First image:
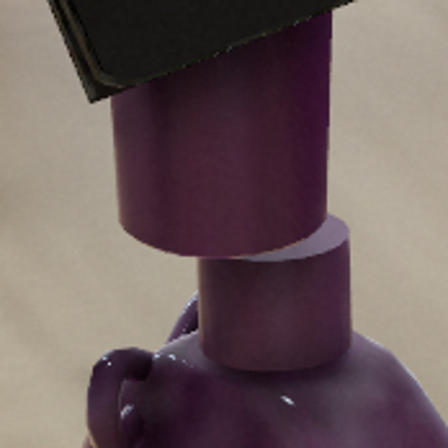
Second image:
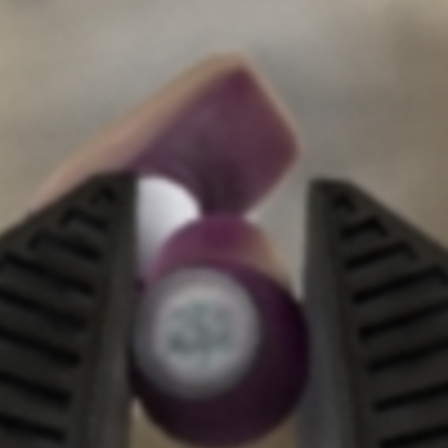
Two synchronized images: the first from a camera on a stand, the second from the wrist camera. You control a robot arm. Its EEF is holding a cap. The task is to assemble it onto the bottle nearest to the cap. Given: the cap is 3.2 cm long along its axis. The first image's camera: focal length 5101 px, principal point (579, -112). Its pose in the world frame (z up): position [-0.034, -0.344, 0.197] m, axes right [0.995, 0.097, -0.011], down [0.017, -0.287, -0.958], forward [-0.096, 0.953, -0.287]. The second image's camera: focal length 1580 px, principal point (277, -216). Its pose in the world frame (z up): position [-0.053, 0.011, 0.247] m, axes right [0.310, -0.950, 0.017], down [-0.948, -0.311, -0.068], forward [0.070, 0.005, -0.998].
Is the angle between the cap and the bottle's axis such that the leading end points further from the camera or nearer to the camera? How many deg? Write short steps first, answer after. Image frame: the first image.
Leading end at (222, 222)
10 mm back along its center line: (220, 92)
If it were straight, that would be at (218, 91)
The difference has a component of 0.9 px nearer to the camera
At about 4.51 px/mm, that's 0.9 / 4.51 = 0.2 mm
Its tail end leans asin(0.2 / 10) = 1° that way, so its leading end points further from the camera
Answer: 1° further

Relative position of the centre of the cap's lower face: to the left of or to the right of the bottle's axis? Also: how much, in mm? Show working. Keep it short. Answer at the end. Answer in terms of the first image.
Leading end at (222, 222), bottle at (272, 233)
Gap along the axis ≈ 4.1 mm
Pushed straight on, it lands at (224, 276)
Its miss has a component of 49.1 px to the left
Scale that way ≈ 13.56 px/mm
Offset = 49.1 / 13.56 = 3.6 mm
Answer: 3.6 mm left

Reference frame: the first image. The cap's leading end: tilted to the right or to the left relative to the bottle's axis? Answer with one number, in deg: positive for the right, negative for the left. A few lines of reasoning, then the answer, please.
Leading end at (222, 222)
10 mm back along its center line: (220, 92)
If it were straight, that would be at (218, 91)
The difference has a component of 2.1 px to the right
At about 13.87 px/mm, that's 2.1 / 13.87 = 0.2 mm
Its tail end leans asin(0.2 / 10) = 1° that way, so its leading end points to the left
Answer: -1

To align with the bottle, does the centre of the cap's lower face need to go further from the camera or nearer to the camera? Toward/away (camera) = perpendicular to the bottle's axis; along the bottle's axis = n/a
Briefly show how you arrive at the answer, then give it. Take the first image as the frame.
The first image: leading end at (222, 222), bottle at (272, 233)
The second image: leading end at (218, 281), bottle at (150, 229)
Let g be the gap along the axis, d the offset away from the first image's camera, and s the offset to the right in the first image
s ≈ -3.6 mm
In the first image it looks 0.9 mm out along the axis: 0.94 g + 0.35 d = 0.9
In the second image it looks 8.9 mm across the axis (right is positive): -0.99 d - 0.14 s = 8.9
Solving: g = 4.1 mm, d = -8.5 mm
Answer: further

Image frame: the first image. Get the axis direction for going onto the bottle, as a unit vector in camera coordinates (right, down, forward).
[0.01, 0.96, 0.29]

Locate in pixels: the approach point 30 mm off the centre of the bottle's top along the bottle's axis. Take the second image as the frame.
(129, 296)

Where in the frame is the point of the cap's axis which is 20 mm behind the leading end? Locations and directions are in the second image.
(218, 328)

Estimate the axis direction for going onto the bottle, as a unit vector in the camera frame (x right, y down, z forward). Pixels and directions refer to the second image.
[-0.02, 0.07, 1.00]

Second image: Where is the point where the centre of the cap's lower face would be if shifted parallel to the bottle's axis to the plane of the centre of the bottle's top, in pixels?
(219, 272)

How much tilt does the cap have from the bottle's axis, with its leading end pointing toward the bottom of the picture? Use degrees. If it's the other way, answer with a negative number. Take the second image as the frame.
1

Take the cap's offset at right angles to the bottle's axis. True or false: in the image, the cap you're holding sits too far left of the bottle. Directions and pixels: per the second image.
False

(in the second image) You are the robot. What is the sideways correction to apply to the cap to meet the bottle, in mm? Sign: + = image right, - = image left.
-7.9 mm
